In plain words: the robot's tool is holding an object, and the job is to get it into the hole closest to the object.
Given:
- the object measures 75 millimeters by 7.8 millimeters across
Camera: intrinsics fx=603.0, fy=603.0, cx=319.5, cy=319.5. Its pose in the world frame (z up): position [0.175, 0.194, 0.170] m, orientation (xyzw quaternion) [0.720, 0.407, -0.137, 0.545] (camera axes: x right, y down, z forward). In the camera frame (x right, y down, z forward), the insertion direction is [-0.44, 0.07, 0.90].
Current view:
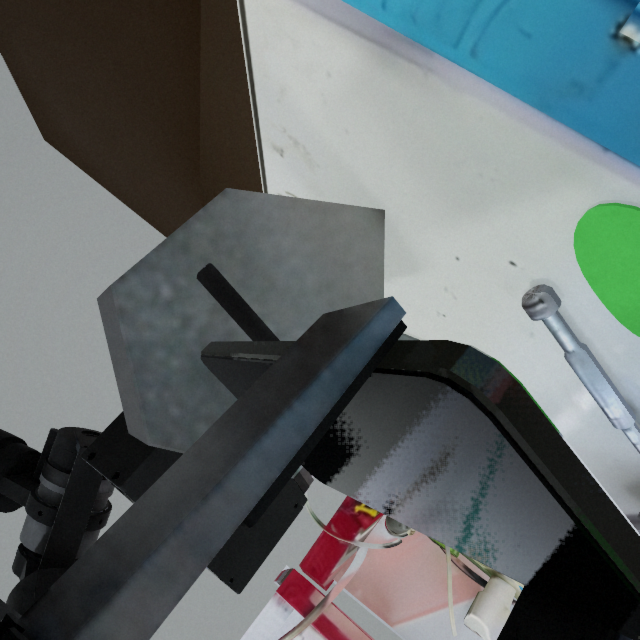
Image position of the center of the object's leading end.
(263, 413)
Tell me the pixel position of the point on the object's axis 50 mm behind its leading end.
(313, 429)
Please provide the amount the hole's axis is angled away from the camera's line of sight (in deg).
21°
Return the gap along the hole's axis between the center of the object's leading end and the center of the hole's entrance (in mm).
22.1 mm
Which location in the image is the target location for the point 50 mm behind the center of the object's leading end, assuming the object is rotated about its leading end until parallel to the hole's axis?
(317, 422)
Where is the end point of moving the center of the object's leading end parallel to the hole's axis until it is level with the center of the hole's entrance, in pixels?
(245, 409)
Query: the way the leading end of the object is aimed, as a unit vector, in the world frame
[-0.01, -1.00, -0.05]
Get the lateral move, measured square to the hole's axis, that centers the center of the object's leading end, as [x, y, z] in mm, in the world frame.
[-19.2, 0.0, -28.1]
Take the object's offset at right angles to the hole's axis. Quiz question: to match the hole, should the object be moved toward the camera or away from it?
Away from it
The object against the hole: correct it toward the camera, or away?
away
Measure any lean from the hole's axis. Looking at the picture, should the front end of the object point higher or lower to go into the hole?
lower
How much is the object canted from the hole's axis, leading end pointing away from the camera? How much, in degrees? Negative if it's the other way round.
1
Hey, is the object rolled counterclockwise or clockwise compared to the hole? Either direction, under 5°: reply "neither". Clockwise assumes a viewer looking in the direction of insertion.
neither
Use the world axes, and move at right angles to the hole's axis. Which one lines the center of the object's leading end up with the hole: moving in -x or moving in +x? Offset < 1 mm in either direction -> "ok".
-x
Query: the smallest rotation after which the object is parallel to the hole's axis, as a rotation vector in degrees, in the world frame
[-3, 0, 1]
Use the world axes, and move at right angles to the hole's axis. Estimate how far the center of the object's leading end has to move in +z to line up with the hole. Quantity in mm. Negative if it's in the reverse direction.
-28.1
